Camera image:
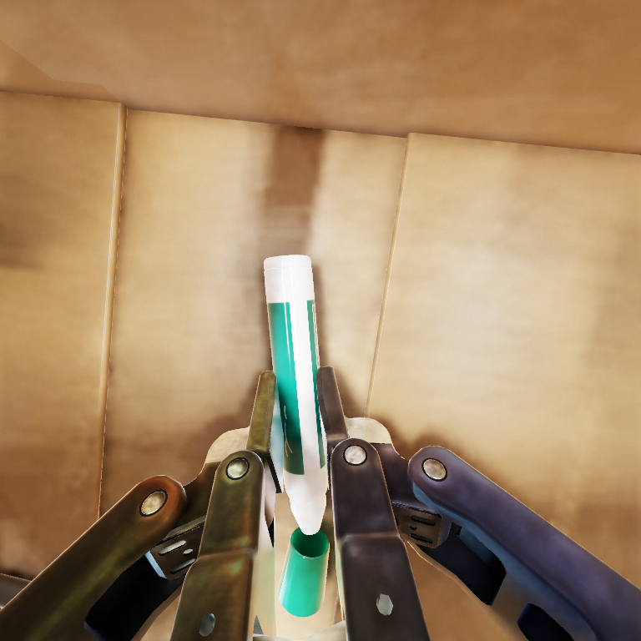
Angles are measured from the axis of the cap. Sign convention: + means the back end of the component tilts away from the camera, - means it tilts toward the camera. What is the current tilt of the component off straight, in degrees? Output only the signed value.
-2.1
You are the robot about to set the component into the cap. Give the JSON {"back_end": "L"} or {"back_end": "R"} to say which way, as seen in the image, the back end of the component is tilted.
{"back_end": "L"}
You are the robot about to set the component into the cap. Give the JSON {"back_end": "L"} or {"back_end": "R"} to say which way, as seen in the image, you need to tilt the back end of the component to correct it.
{"back_end": "R"}
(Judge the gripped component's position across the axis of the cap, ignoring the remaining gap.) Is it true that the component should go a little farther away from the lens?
No
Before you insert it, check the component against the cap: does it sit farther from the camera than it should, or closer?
Farther
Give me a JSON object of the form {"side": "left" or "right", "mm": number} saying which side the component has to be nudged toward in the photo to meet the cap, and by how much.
{"side": "right", "mm": 0.7}
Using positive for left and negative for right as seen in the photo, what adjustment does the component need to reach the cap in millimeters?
-0.7 mm
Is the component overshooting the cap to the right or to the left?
left
